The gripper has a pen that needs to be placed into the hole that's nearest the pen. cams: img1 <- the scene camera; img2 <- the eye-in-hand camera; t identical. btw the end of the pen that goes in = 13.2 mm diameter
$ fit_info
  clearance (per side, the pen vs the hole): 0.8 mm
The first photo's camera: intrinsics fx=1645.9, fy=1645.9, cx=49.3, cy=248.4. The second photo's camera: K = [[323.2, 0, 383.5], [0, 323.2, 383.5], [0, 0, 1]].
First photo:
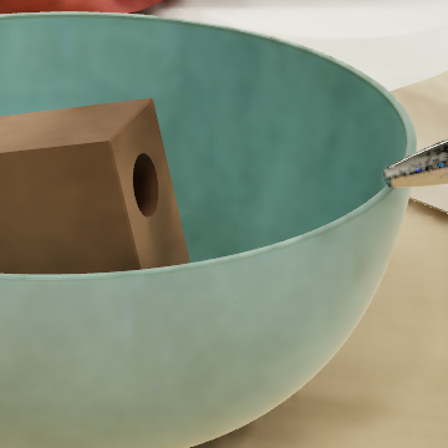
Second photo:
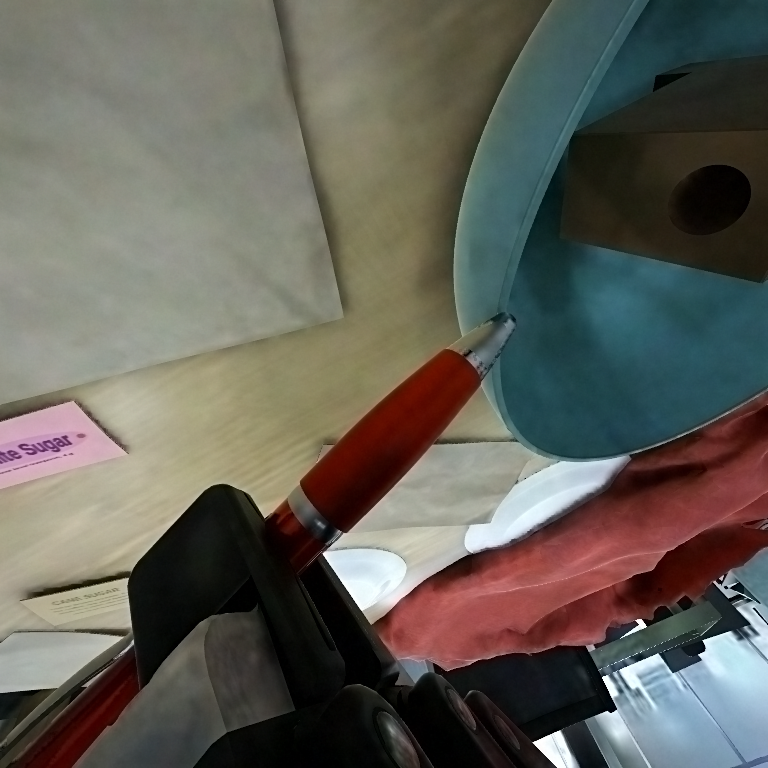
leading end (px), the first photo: (385, 178)
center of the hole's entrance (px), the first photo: (145, 185)
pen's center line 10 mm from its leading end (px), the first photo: (431, 166)
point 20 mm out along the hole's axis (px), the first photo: (229, 177)
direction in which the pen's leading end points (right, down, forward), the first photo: [-0.91, 0.25, 0.32]
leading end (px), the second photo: (509, 318)
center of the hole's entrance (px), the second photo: (705, 202)
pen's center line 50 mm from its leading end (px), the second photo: (332, 497)
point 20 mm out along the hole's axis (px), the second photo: (646, 240)
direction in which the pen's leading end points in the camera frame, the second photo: [0.71, -0.69, 0.16]
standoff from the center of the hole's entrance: 54 mm
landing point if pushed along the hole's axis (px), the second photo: (677, 211)
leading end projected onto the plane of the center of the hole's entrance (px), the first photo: (154, 200)
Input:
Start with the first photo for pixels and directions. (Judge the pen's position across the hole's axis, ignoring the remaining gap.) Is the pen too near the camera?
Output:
No
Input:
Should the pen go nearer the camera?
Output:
Yes
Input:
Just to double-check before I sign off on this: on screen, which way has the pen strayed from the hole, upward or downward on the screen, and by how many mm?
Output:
Downward, 4 mm
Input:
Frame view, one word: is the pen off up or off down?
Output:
down
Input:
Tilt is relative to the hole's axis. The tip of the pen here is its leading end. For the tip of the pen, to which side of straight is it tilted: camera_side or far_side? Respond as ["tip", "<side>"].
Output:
["tip", "camera_side"]
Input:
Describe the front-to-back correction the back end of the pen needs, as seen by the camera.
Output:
Leaning toward the camera
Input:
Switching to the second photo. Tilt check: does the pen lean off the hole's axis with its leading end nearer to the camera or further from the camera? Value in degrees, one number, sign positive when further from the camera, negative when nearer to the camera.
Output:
-3
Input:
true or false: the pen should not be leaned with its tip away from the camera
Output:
false
